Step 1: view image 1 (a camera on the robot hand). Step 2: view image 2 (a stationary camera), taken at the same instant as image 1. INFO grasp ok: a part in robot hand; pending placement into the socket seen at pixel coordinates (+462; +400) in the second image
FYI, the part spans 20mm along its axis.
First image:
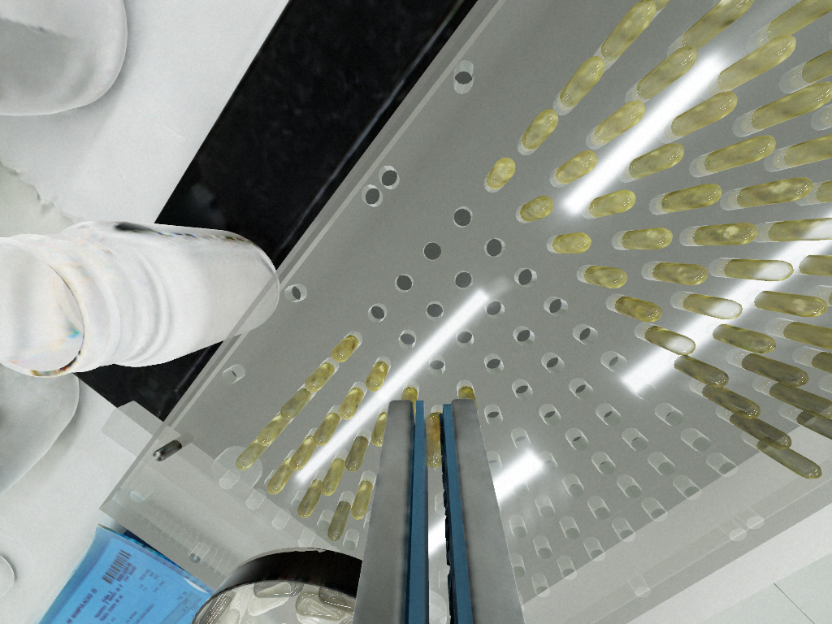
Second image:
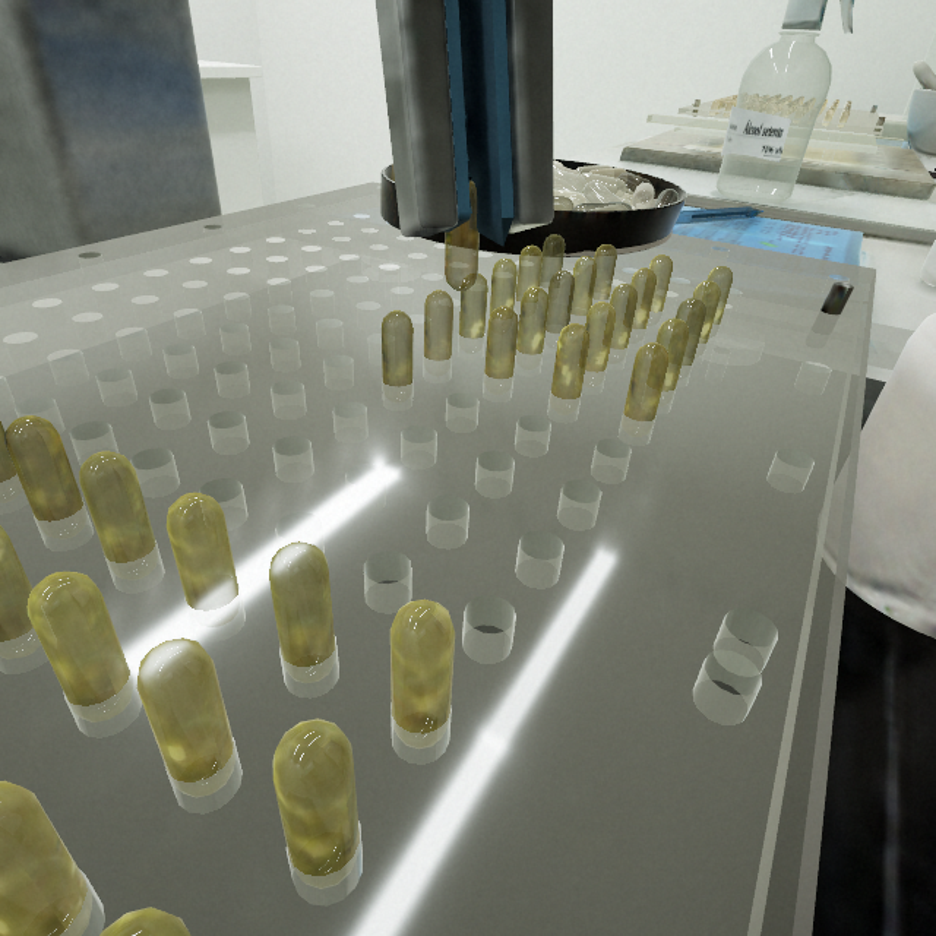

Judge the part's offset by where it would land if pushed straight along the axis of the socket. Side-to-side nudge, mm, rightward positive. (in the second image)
1 mm

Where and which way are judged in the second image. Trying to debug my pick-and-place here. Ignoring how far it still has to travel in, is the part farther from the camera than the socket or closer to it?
Farther
